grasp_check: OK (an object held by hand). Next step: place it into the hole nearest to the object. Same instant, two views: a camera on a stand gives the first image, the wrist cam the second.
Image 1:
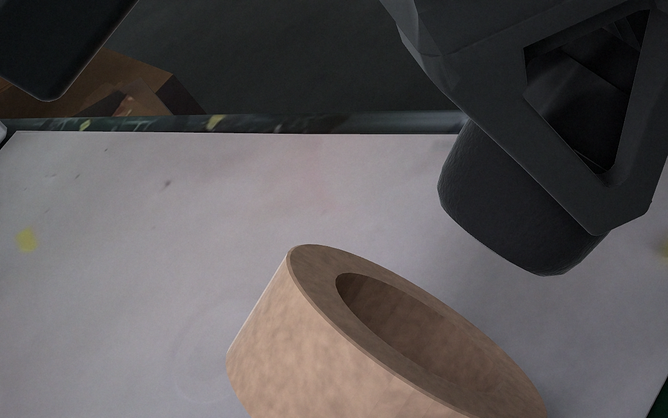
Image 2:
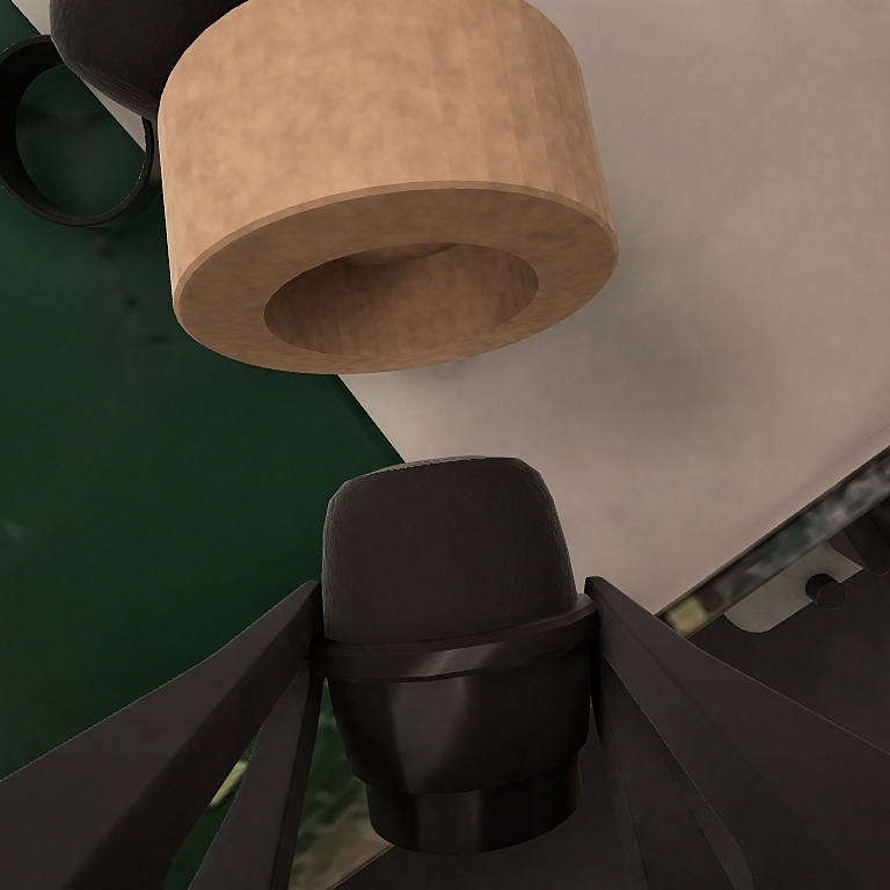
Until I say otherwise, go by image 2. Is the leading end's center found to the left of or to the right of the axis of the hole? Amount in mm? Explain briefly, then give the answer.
Leading end at [431, 462], hole at [404, 310]
Gap along the axis ≈ 28.6 mm
Pushed straight in, it lands at [409, 318]
Its miss has a component of 4.5 px right
Scale that way ≈ 5.23 px/mm
Offset = 4.5 / 5.23 = 0.9 mm
Answer: 0.9 mm right

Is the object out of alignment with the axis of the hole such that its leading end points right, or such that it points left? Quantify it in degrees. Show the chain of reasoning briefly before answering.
Leading end at [431, 462]
50 mm back along its center line: [468, 740]
If it were straight, that would be at [473, 742]
The difference has a component of 5.2 px left
At about 5.69 px/mm, that's 5.2 / 5.69 = 0.9 mm
Its back end leans asin(0.9 / 50) = 1° that way, so its leading end points right
Answer: 1 deg right

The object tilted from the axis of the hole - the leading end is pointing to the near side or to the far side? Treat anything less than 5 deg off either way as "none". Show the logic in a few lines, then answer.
If it were straight, the object would be seen about 83° from end-on
It's seen about 84° from end-on
Its back end leans 84 - 83 = 1° to the far side, so its leading end points to the near side
Answer: none

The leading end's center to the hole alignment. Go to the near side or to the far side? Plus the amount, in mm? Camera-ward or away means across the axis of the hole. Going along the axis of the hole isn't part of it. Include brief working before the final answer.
Image 2: leading end at [431, 462], hole at [404, 310]
Image 1: leading end at [489, 243], hole at [418, 329]
Let g be the gap along the axis, d the offset away from image 2's camera, and s the offset to the right in image 2
s ≈ 0.9 mm
In image 2 it looks 28.1 mm out along the axis: 0.93 g + 0.37 d = 28.1
In image 1 it looks 2.7 mm across the axis (right is positive): 0.8 d - 0.59 s = 2.7
Solving: g = 28.6 mm, d = 4.0 mm
Answer: 4.0 mm to the near side
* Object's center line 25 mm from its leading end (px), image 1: [546, 163]
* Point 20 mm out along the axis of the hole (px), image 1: [460, 267]
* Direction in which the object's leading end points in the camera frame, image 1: [-0.54, 0.81, 0.23]
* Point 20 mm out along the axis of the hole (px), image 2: [419, 413]
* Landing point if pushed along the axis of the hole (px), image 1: [429, 333]
